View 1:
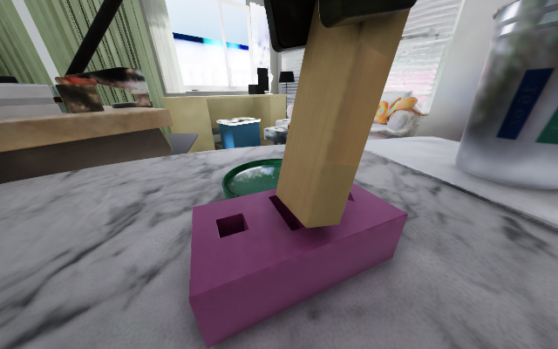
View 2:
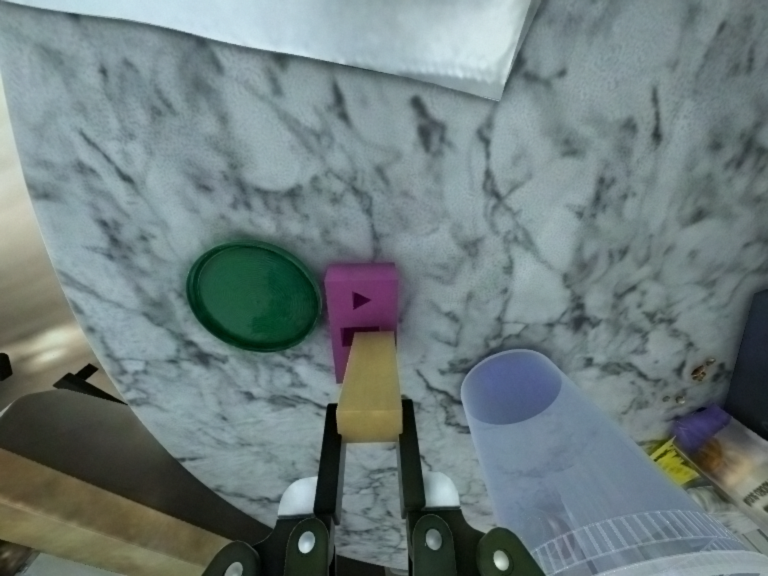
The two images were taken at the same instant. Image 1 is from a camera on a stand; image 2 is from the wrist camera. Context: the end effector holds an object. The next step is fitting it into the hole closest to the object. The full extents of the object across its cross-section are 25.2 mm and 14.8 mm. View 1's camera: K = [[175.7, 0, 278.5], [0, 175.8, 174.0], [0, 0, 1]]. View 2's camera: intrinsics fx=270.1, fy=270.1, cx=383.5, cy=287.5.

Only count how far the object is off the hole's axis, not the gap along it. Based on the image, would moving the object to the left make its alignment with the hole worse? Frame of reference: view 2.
No

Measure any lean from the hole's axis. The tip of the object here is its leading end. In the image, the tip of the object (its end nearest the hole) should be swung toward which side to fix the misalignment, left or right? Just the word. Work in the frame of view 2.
left

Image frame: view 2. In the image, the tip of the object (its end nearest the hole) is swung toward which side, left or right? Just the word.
right

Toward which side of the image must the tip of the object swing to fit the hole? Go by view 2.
Left

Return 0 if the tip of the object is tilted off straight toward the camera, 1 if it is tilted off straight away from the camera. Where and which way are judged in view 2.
1

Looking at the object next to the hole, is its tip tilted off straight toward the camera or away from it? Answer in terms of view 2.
Its tip is tilted off away from the camera.

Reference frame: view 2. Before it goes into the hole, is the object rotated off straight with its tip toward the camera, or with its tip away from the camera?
It's rotated with its tip away from the camera.
